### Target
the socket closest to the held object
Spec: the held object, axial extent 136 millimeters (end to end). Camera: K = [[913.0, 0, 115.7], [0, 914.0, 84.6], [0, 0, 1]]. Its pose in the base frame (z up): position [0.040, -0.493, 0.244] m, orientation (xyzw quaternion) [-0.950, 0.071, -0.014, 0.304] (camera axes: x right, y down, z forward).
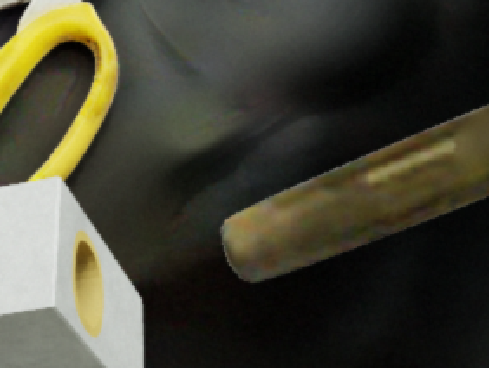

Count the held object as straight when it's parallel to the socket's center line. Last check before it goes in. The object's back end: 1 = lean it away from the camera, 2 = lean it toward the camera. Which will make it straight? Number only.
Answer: 1
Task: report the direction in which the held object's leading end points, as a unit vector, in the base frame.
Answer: [-0.89, -0.04, -0.46]
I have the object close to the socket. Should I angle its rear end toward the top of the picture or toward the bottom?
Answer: Bottom
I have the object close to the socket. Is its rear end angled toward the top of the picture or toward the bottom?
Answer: Top
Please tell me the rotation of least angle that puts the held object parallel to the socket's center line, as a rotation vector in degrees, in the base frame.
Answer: [4, 10, -8]
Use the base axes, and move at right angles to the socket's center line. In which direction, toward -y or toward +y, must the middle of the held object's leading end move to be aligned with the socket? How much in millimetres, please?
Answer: +y, 3.8 mm
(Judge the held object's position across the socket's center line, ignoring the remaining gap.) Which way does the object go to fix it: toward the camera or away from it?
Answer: Away from the camera, 12.2 mm.
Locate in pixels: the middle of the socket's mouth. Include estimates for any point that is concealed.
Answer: (88, 283)
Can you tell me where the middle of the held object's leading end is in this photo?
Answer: (230, 254)
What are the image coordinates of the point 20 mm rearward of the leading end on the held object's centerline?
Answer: (336, 211)
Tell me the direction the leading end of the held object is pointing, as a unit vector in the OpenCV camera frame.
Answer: [-0.86, 0.42, 0.29]
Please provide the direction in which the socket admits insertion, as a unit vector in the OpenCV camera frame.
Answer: [-0.95, 0.21, 0.24]
